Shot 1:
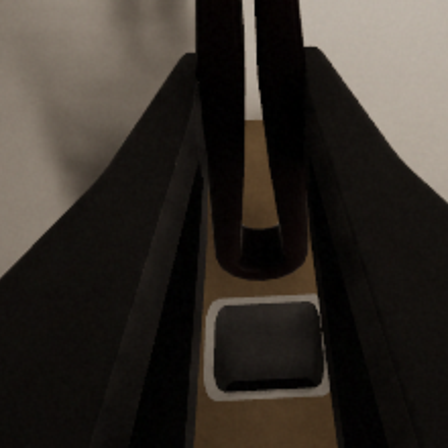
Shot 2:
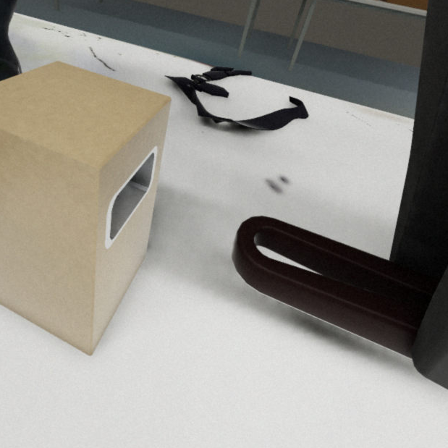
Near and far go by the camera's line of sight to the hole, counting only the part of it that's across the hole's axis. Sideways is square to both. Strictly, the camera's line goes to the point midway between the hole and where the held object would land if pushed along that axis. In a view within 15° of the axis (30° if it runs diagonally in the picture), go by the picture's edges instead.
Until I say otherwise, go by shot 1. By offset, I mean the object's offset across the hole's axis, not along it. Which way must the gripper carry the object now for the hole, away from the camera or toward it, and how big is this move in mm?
Toward the camera, 1.9 mm.
